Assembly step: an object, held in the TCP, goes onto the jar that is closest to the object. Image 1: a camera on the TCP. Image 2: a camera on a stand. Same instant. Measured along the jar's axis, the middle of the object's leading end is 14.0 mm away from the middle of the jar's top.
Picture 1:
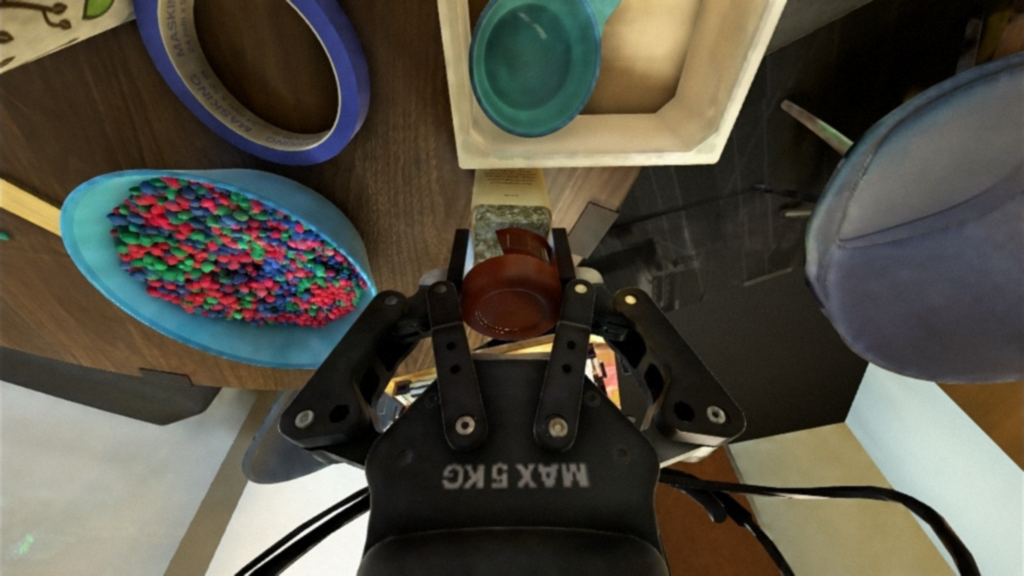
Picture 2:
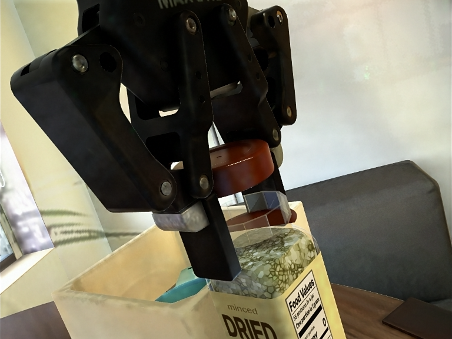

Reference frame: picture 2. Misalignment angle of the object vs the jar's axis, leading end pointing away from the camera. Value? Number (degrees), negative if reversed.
3
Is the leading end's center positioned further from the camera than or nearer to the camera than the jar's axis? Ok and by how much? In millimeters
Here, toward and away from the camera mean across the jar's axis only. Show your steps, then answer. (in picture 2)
Picture 2: leading end at [226, 180], jar at [243, 208]
Picture 1: leading end at [511, 291], jar at [511, 276]
Let g be the gap along the axis, d the offset away from picture 2's camera, and s the offset to the right in picture 2
s ≈ -3.5 mm
In picture 2 it looks 14.2 mm out along the axis: 0.95 g + 0.31 d = 14.2
In picture 1 it looks -0.2 mm across the axis (right is positive): 0.76 d + 0.64 s = -0.2
Solving: g = 14.1 mm, d = 2.7 mm
Answer: 2.7 mm further
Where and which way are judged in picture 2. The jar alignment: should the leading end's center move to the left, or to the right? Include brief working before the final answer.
Leading end at [226, 180], jar at [243, 208]
Gap along the axis ≈ 14.0 mm
Pushed straight on, it lands at [235, 208]
Its miss has a component of 7.8 px to the left
Scale that way ≈ 2.22 px/mm
Offset = 7.8 / 2.22 = 3.5 mm
Answer: right
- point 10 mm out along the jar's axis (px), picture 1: [512, 291]
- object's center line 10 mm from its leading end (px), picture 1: [511, 308]
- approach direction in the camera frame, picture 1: [-0.02, -0.70, 0.71]
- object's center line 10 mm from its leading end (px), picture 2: [219, 159]
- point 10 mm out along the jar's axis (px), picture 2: [237, 187]
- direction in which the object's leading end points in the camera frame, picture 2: [0.28, 0.92, 0.26]
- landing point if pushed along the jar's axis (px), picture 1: [511, 270]
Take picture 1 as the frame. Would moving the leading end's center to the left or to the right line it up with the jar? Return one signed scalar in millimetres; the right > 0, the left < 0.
0.2
